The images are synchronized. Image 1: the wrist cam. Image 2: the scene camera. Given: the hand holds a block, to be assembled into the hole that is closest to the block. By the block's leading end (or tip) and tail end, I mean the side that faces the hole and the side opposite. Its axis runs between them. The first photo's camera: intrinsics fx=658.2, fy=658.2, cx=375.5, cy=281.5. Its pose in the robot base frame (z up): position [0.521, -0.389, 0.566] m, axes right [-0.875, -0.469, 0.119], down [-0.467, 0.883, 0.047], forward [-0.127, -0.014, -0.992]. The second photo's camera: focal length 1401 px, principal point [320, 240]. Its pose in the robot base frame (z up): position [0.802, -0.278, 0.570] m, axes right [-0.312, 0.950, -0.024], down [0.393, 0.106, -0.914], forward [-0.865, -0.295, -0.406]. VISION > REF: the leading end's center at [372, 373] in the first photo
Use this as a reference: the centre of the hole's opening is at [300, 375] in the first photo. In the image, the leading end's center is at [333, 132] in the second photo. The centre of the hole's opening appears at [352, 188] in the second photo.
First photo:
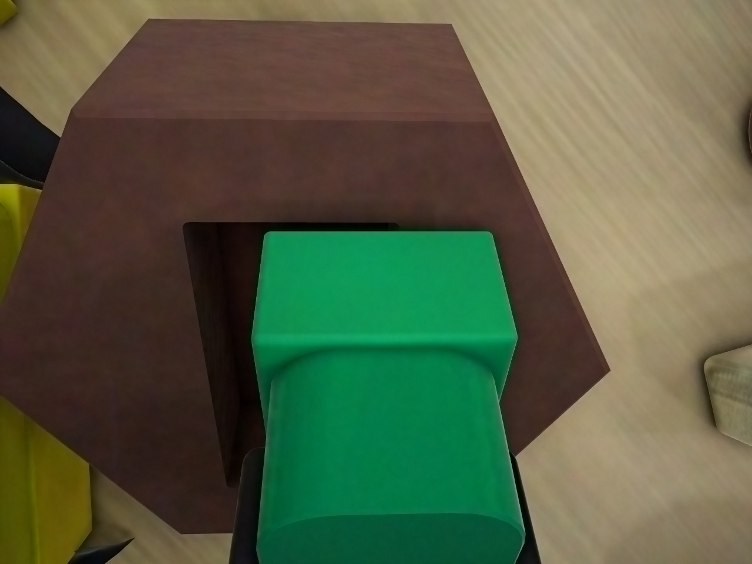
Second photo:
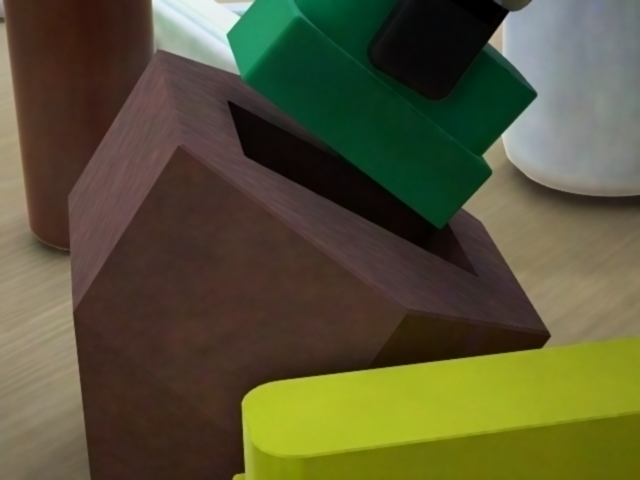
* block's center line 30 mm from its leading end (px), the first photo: [380, 550]
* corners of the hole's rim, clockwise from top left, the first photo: [181, 222], [400, 222], [385, 485], [227, 487]
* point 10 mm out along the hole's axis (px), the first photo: [297, 417]
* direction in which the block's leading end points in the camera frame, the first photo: [-0.04, -0.71, 0.71]
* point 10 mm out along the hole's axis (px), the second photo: [375, 153]
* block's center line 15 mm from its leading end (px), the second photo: [375, 85]
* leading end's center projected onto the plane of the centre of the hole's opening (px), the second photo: [319, 153]
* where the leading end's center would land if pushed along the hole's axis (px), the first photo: [371, 347]

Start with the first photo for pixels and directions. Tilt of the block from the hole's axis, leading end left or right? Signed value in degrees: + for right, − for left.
-0.2

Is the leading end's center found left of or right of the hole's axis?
right

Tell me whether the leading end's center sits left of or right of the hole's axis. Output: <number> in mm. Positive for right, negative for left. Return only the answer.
+13

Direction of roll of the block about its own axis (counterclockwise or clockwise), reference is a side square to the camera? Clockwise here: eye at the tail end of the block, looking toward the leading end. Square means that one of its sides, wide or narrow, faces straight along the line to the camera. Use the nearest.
clockwise

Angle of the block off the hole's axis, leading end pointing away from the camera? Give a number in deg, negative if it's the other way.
-8.5

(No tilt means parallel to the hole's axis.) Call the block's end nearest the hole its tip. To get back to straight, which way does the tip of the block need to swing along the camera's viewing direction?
Away from the camera

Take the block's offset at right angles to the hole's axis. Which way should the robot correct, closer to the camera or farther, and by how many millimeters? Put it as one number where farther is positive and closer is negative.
+7 mm

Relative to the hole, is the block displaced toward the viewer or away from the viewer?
Toward the viewer
